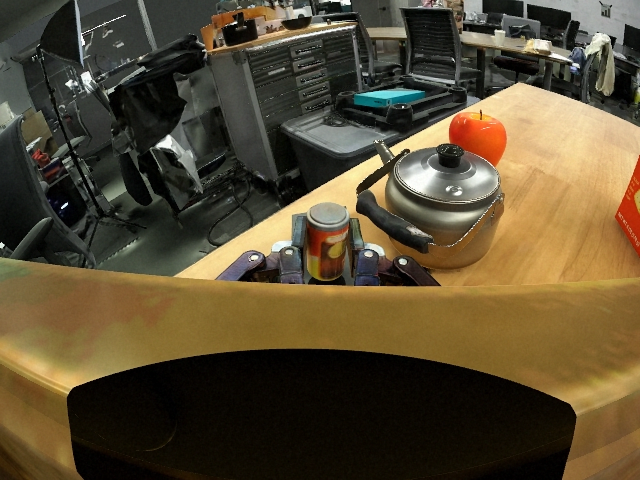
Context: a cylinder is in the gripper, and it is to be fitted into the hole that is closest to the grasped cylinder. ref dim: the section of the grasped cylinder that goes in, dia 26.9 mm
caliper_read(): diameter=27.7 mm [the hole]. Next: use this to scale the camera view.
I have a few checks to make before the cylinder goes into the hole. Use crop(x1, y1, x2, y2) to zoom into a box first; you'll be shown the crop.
crop(260, 160, 420, 320)
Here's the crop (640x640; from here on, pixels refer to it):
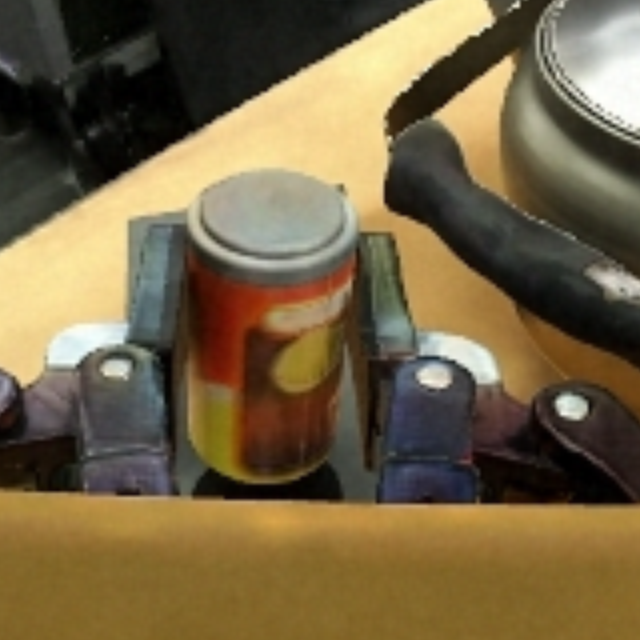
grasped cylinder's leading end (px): (262, 432)
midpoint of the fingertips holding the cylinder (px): (267, 275)
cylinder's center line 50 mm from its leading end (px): (273, 211)
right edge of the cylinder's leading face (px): (334, 425)
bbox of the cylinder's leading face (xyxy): [189, 382, 335, 487]
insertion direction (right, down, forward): [0.15, 0.73, 0.66]
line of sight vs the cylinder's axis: 44°
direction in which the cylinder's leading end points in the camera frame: [-0.02, 0.75, 0.66]
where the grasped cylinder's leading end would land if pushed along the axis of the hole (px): (265, 445)
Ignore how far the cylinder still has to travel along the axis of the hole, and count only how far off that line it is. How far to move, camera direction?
13 mm toward the camera.
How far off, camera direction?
13 mm too far from the camera.
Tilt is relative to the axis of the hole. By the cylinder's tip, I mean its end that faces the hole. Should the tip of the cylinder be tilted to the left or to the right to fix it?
The tip should be tilted to the right.
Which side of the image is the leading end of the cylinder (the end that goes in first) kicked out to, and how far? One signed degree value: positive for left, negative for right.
10°
